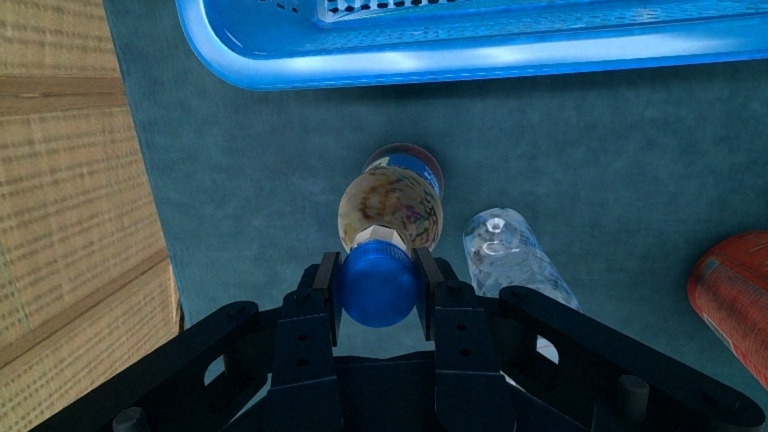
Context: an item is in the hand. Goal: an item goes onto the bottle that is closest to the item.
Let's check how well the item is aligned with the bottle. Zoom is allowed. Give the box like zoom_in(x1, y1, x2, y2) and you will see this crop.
zoom_in(330, 190, 470, 330)
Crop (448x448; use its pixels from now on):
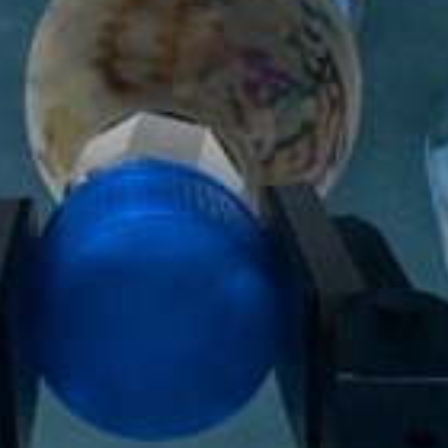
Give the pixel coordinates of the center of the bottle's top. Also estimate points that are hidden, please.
(142, 236)
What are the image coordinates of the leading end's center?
(151, 271)
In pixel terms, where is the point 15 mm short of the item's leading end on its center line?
(156, 321)
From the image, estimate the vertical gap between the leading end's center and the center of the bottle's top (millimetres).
6.1 mm
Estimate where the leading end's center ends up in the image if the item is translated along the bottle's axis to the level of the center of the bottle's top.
(158, 249)
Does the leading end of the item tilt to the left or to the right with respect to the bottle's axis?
left
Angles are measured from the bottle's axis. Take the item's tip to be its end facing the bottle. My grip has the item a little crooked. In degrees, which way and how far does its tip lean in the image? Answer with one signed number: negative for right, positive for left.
9°
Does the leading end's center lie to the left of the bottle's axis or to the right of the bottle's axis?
right
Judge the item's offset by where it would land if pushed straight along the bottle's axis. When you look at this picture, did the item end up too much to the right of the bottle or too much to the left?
right
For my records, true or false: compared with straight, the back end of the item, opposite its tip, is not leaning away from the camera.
True
